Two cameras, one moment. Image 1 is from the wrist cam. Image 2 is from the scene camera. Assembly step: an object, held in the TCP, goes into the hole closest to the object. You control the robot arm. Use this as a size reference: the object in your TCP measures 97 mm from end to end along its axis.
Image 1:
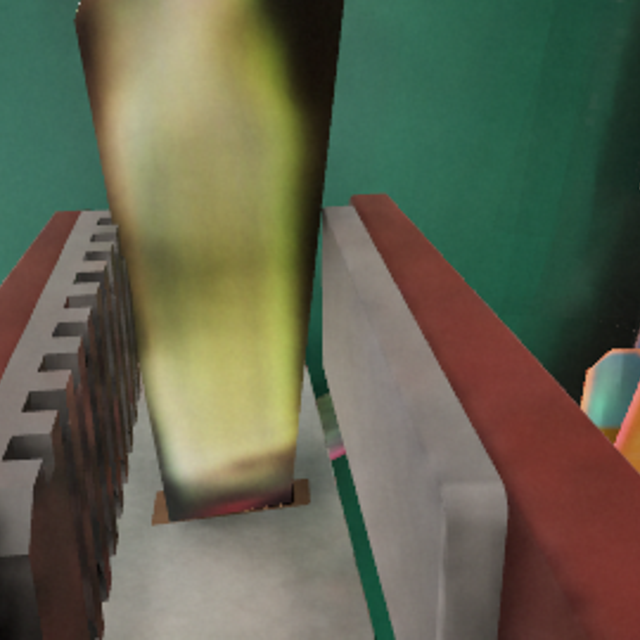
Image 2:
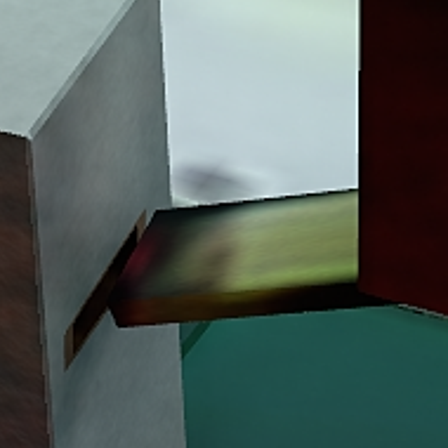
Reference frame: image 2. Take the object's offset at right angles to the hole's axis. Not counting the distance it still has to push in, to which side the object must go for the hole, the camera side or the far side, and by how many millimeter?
To the far side, 2.3 mm.
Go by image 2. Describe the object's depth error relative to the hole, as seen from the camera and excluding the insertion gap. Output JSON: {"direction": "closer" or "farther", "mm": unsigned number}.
{"direction": "closer", "mm": 2.3}
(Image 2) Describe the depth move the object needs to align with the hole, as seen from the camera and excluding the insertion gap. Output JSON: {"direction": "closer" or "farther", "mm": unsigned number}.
{"direction": "farther", "mm": 2.3}
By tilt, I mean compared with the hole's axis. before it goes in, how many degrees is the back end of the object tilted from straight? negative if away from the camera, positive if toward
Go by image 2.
+14°
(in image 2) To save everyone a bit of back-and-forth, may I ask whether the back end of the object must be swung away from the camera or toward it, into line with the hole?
Away
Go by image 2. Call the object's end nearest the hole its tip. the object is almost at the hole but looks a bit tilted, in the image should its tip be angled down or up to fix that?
its tip should be angled up.
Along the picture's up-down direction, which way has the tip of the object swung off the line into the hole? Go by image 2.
Downward
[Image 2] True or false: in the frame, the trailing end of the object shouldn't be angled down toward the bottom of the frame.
False
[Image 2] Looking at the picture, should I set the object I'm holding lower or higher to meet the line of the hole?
lower
